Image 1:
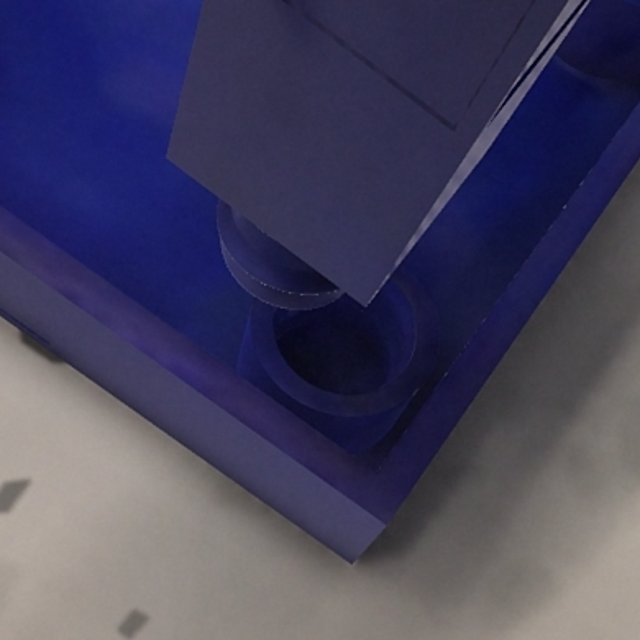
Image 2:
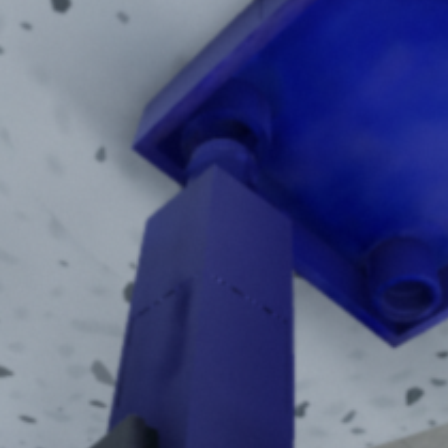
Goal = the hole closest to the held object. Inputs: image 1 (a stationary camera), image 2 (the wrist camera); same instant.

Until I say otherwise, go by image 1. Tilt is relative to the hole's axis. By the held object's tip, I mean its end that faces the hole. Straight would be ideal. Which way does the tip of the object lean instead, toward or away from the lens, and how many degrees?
Toward the lens, 2.6°
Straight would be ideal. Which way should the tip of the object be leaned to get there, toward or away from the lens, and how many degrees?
Away from the lens, 2.6°
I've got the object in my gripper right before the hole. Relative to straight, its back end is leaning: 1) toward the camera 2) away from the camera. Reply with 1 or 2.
2
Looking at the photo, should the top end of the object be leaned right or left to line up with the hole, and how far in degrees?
Left, 4.1°
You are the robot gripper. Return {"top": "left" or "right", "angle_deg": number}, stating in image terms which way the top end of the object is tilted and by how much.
{"top": "right", "angle_deg": 4.1}
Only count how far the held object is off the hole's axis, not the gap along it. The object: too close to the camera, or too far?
Too close
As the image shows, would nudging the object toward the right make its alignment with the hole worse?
No
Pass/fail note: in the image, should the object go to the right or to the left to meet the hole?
To the right
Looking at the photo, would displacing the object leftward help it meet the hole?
No
